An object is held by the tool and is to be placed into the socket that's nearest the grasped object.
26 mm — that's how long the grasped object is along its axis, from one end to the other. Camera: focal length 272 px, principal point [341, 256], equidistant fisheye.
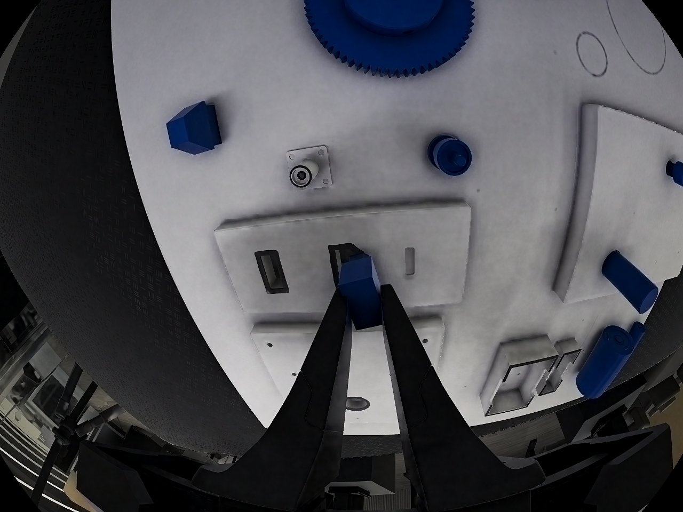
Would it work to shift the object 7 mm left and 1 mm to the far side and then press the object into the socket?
No. Swing the object's back end 4° to the far side, pivoting on its leading end. Then make that move, and slide it straight in.
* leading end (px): [364, 269]
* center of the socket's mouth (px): [348, 267]
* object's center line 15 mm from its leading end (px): [363, 288]
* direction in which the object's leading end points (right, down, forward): [0.07, -0.43, 0.90]
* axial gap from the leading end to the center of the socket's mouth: 3 mm
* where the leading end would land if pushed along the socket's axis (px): [364, 266]
